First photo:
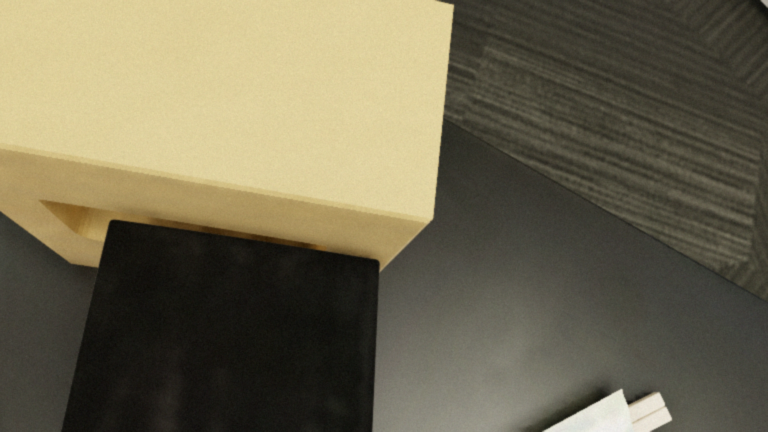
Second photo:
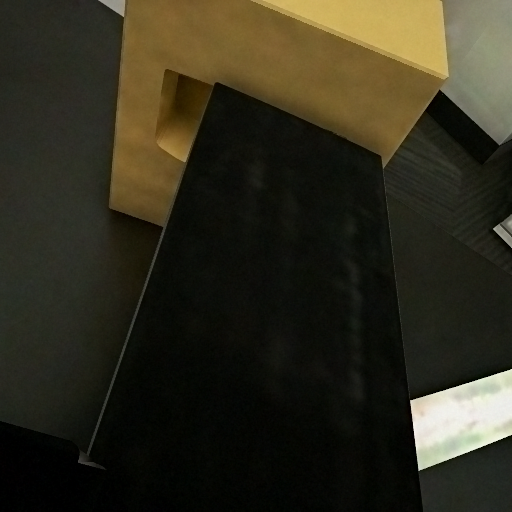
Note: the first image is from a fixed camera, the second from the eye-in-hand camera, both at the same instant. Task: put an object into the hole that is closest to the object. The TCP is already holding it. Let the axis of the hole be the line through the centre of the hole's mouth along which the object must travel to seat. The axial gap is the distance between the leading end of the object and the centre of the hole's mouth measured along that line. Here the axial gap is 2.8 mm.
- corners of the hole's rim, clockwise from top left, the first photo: [36, 198], [327, 246], [313, 275], [80, 239]
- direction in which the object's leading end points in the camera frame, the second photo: [0.11, -0.72, 0.69]
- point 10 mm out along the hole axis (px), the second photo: [237, 165]
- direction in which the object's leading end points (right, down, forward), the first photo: [0.04, -0.92, 0.40]
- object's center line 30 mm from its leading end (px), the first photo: [225, 402]
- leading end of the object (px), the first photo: [245, 260]
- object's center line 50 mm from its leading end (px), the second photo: [265, 277]
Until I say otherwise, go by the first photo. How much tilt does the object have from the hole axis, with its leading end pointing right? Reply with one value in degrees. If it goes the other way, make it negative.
-2
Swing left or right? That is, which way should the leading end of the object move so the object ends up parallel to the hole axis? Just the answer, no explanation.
right
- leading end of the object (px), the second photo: [281, 156]
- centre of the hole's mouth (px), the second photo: [244, 144]
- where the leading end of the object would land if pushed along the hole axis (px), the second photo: [282, 150]
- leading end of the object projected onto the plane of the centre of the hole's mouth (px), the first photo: [248, 248]
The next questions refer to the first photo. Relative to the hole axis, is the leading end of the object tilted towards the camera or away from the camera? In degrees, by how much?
away, 7°
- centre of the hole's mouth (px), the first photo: [194, 242]
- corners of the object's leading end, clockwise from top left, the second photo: [216, 78], [383, 153], [333, 219], [185, 159]
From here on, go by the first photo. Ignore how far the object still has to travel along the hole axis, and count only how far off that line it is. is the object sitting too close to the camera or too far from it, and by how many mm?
too close to the camera, 4.1 mm
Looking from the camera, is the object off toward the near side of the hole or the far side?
Near side
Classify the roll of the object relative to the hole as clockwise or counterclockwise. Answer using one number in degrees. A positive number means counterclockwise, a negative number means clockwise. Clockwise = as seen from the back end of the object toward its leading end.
-5
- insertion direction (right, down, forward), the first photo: [0.12, -0.95, 0.30]
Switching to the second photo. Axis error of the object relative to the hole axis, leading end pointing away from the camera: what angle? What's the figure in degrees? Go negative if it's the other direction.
6
